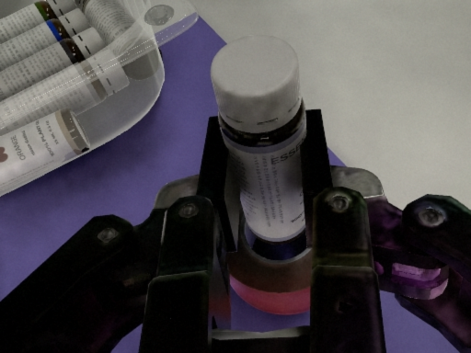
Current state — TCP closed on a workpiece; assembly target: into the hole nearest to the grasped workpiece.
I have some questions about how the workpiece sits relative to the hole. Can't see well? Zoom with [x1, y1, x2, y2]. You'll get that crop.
[150, 10, 440, 300]
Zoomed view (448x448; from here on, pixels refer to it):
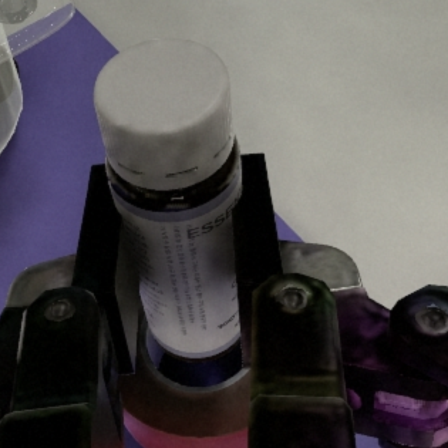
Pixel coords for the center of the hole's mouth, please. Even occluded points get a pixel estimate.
[201, 334]
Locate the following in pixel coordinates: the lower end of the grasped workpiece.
[198, 320]
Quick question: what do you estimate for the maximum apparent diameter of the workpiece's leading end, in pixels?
97 px
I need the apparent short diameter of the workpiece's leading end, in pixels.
85 px
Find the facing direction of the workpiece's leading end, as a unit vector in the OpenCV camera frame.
[0.15, 0.55, 0.82]
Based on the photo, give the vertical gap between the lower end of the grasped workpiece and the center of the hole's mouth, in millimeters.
1.5 mm
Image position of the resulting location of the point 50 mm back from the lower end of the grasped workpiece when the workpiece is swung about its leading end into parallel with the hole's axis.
[177, 192]
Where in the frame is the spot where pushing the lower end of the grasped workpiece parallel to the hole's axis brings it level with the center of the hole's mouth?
[198, 323]
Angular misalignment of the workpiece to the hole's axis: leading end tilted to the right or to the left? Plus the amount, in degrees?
0.0°
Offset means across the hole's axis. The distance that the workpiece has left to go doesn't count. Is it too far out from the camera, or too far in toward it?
Too far out from the camera, 2.9 mm.
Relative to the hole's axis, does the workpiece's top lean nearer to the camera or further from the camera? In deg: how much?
Further, 0.6°
